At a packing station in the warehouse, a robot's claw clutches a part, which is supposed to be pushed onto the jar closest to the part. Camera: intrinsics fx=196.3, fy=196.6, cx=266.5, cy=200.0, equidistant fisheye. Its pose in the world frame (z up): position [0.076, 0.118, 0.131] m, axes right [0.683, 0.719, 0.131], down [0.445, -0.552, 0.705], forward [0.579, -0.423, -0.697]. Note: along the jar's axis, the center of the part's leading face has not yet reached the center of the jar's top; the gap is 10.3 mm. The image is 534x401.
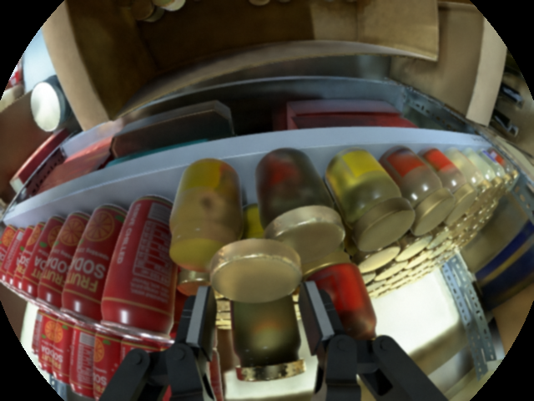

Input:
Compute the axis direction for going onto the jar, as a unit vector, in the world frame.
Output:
[0.00, 0.00, -1.00]
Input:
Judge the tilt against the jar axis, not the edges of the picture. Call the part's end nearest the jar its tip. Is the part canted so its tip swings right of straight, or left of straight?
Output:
Right
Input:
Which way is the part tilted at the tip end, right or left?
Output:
Right
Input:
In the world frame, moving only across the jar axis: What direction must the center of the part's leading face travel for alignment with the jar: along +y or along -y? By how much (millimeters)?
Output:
23.2 mm -y
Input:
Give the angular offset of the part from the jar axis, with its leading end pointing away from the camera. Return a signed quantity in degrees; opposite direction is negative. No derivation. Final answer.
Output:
10
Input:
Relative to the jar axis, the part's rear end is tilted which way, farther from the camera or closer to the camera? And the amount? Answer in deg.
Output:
10° closer
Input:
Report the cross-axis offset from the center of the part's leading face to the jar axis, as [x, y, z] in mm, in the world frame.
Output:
[-20.0, -23.2, 0.0]
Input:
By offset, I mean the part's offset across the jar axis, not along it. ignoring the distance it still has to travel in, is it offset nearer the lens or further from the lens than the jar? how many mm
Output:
nearer the lens, 6.0 mm
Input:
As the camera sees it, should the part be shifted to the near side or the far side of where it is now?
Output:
the far side
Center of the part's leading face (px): (255, 268)
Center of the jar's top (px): (204, 258)
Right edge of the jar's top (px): (239, 258)
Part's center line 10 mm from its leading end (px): (256, 283)
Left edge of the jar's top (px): (170, 257)
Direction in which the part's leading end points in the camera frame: [-0.08, -0.57, 0.81]
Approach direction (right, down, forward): [-0.13, -0.71, 0.70]
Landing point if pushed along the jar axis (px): (254, 253)
